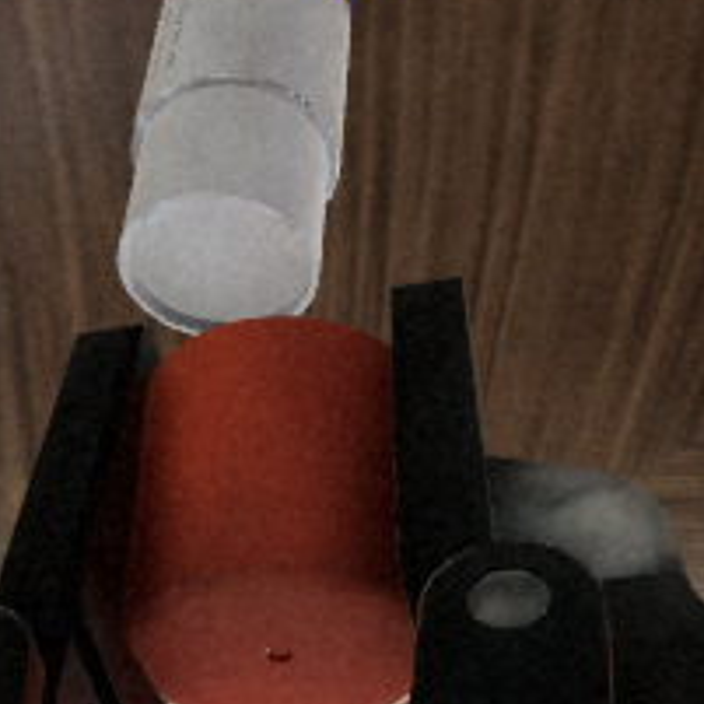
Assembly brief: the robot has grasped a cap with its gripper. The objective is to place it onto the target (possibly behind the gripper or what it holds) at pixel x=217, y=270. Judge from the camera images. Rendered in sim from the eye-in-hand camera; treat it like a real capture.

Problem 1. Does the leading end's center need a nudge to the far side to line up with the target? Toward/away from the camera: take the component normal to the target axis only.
Yes
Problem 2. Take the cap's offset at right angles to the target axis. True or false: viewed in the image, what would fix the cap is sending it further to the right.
False
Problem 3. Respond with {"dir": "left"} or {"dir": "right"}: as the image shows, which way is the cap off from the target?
{"dir": "right"}
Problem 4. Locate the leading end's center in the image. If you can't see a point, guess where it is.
x=285, y=413
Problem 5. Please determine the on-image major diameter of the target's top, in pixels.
202 px
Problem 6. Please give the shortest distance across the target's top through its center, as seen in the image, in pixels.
143 px
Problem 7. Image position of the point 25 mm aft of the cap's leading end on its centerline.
x=279, y=646
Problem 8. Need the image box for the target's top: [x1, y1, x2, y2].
[117, 193, 318, 339]
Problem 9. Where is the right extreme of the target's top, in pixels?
x=319, y=283
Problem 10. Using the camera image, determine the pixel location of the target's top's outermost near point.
x=224, y=193
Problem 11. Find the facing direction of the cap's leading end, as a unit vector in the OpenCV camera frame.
[0.04, -0.72, 0.69]
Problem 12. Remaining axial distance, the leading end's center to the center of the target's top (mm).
27.8 mm
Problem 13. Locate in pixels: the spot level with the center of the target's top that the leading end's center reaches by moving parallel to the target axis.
x=303, y=216
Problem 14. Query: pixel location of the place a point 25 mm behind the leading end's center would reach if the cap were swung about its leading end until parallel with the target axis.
x=263, y=648
